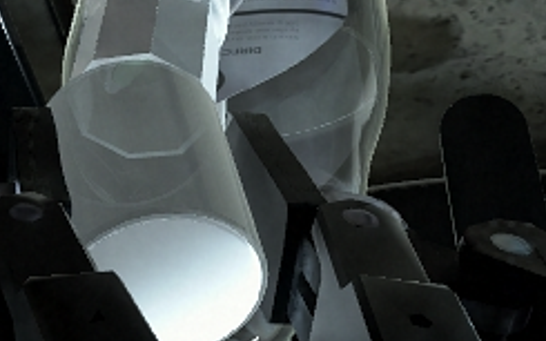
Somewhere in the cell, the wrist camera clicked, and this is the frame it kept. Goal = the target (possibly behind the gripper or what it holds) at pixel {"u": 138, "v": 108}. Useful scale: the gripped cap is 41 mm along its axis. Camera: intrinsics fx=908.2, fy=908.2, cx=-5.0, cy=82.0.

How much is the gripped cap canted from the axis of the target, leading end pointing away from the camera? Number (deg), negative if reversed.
10

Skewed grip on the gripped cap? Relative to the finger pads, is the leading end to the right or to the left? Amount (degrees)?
0°

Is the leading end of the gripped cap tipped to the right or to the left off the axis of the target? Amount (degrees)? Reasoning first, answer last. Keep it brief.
Leading end at (127, 137)
30 mm back along its center line: (152, 244)
If it were straight, that would be at (105, 260)
The difference has a component of 43.4 px to the right
At about 5.98 px/mm, that's 43.4 / 5.98 = 7.3 mm
Its back end leans asin(7.3 / 30) = 14° that way, so its leading end points to the left
Answer: Left, 14°

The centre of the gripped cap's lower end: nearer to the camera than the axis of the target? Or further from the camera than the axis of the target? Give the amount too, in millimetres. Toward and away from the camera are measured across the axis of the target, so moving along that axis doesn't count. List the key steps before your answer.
Leading end at (127, 137), target at (138, 108)
Gap along the axis ≈ 10.0 mm
Pushed straight on, it lands at (133, 102)
Its miss has a component of 4.5 px nearer to the camera
Scale that way ≈ 3.56 px/mm
Offset = 4.5 / 3.56 = 1.3 mm
Answer: Nearer, 1.3 mm
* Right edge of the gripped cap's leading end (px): (217, 141)
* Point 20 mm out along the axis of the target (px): (125, 180)
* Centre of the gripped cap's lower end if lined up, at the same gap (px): (132, 143)
